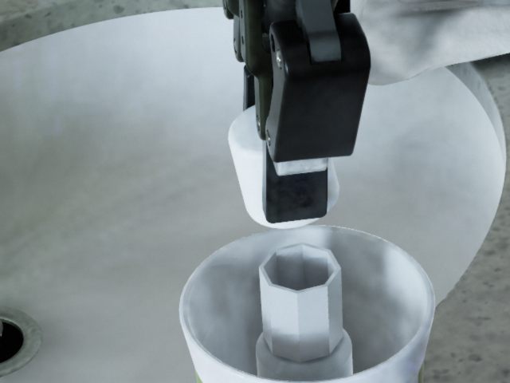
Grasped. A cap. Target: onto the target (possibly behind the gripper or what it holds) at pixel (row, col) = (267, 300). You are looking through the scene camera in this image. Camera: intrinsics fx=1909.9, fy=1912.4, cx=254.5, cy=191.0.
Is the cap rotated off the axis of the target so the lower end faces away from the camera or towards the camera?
Away
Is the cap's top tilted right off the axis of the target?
No
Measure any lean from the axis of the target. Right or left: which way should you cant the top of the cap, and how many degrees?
Right, 9.1 degrees
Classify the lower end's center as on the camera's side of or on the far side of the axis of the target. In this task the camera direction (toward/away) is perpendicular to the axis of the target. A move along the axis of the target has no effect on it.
Far side
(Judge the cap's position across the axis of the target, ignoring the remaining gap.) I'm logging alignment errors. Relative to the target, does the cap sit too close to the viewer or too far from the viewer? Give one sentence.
It sits too far from the viewer.
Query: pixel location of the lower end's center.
(293, 199)
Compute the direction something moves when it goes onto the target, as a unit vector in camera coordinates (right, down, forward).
[0.05, 0.81, 0.59]
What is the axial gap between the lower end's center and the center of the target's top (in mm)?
14.6
